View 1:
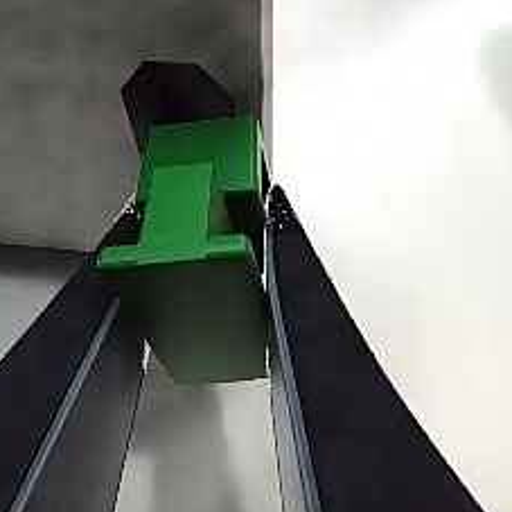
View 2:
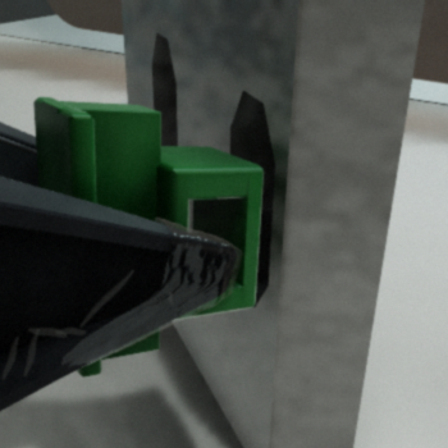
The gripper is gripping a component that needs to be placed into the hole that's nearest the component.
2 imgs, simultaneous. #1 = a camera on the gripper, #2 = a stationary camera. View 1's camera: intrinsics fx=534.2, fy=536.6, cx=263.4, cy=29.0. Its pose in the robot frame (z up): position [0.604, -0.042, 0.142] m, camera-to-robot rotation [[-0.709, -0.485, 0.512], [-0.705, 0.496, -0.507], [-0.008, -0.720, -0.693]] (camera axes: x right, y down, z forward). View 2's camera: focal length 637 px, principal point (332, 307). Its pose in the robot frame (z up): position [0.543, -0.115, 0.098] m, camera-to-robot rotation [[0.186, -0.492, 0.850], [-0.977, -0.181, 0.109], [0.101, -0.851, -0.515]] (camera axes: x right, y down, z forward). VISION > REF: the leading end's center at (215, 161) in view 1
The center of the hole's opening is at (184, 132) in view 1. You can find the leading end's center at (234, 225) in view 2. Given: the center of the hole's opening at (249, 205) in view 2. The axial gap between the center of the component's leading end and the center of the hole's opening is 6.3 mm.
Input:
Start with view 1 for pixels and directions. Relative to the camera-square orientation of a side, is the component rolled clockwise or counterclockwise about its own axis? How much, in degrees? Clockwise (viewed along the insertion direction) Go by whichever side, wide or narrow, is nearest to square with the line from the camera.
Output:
counterclockwise, 14 degrees

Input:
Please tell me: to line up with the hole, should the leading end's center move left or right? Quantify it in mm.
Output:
left, 8.0 mm

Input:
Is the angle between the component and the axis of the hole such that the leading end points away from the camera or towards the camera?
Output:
away

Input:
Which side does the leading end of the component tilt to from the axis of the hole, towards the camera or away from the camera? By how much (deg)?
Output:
away, 7 degrees

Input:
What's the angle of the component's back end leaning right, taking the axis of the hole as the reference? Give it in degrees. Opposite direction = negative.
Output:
5

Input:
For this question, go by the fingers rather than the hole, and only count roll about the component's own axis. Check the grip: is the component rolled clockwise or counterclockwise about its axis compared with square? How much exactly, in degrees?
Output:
counterclockwise, 8 degrees
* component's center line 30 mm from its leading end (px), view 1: (205, 306)
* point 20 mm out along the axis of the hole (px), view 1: (163, 218)
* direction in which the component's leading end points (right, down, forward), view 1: [-0.02, -0.62, 0.79]
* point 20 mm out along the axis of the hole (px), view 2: (155, 215)
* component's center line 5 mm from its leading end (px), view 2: (212, 227)
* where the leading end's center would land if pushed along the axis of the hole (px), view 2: (264, 222)
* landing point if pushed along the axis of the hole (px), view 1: (220, 136)

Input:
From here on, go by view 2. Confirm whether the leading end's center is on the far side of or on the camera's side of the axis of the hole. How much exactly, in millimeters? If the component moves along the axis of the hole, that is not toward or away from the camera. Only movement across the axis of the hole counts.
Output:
camera's side, 7.1 mm

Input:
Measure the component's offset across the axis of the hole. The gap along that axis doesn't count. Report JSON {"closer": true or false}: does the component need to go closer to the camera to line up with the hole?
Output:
{"closer": false}
